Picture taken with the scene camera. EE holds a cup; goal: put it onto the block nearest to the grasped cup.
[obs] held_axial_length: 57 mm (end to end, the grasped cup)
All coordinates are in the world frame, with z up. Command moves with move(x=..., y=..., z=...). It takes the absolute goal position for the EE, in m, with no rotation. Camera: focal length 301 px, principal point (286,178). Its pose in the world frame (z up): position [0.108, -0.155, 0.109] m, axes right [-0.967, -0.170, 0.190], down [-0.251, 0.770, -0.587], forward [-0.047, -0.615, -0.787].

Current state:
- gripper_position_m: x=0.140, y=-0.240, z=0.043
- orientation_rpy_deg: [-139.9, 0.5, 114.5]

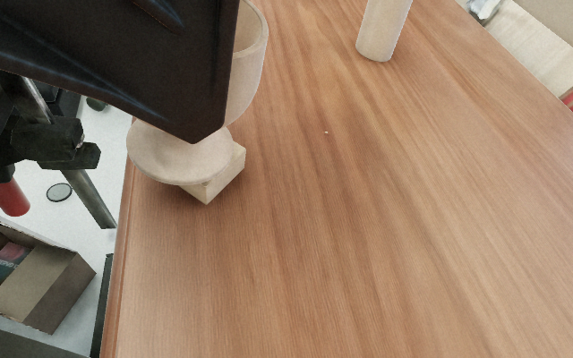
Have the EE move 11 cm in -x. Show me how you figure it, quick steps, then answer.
Now at x=0.140, y=-0.240, z=0.043
Move by x=-0.110, y=0.000, z=0.000
x: 0.140 - 0.110 = 0.030
y: -0.240 + 0.000 = -0.240
z: 0.043 + 0.000 = 0.043
Final answer: move(x=0.030, y=-0.240, z=0.043)
